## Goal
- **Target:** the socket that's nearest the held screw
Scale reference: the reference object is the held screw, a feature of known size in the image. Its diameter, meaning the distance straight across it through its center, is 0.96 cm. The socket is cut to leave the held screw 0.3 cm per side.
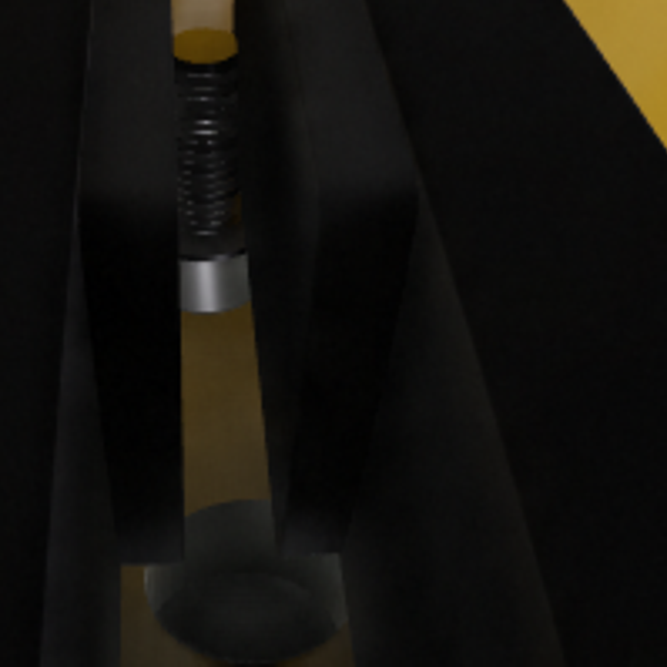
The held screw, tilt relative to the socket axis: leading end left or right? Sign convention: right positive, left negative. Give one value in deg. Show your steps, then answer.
Leading end at (204, 275)
20 mm back along its center line: (203, 55)
If it were straight, that would be at (211, 56)
The difference has a component of 7.8 px left
At about 15.19 px/mm, that's 7.8 / 15.19 = 0.5 mm
Its rear end leans asin(0.5 / 20) = 1° that way, so its leading end points right
So: 1
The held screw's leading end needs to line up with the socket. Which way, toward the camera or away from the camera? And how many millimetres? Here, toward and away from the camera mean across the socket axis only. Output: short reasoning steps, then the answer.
Leading end at (204, 275), socket at (252, 578)
Gap along the axis ≈ 17.5 mm
Pushed straight in, it lands at (199, 414)
Its miss has a component of 160.9 px away from the camera
Scale that way ≈ 9.51 px/mm
Offset = 160.9 / 9.51 = 16.9 mm
So: toward, 16.9 mm
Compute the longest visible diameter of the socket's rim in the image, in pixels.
214 px
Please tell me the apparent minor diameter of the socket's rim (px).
163 px
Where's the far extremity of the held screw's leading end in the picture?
(208, 235)
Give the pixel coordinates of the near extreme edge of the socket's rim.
(247, 664)
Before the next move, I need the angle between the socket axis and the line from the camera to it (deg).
30°
